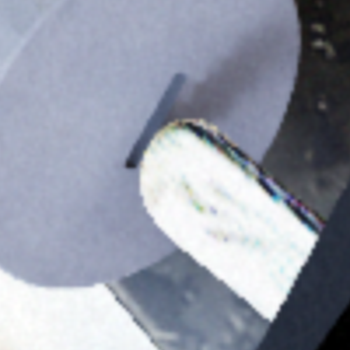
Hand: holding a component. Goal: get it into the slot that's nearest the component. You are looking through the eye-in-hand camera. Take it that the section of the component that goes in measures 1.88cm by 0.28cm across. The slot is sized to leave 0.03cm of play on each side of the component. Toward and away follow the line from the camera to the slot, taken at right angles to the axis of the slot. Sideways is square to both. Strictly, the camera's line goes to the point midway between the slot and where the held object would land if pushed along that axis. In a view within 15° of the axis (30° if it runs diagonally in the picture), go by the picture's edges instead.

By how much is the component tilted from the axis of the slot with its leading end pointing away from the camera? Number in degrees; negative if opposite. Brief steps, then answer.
Leading end at (152, 145)
30 mm back along its center line: (257, 237)
If it were straight, that would be at (265, 244)
The difference has a component of 9.1 px towards the camera
At about 3.37 px/mm, that's 9.1 / 3.37 = 2.7 mm
Its tail end leans asin(2.7 / 30) = 5° that way, so its leading end points away from the camera
Final answer: 5

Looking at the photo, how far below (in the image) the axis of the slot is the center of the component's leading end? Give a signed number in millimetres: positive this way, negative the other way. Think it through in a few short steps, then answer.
Leading end at (152, 145), slot at (156, 120)
Gap along the axis ≈ 1.2 mm
Pushed straight in, it lands at (148, 142)
Its miss has a component of 21.5 px down in the image
Scale that way ≈ 5.87 px/mm
Offset = 21.5 / 5.87 = 3.7 mm
Final answer: 3.7
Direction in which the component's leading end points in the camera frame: [-0.64, -0.35, 0.68]
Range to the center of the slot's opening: 16.7 cm
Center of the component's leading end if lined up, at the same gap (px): (160, 123)
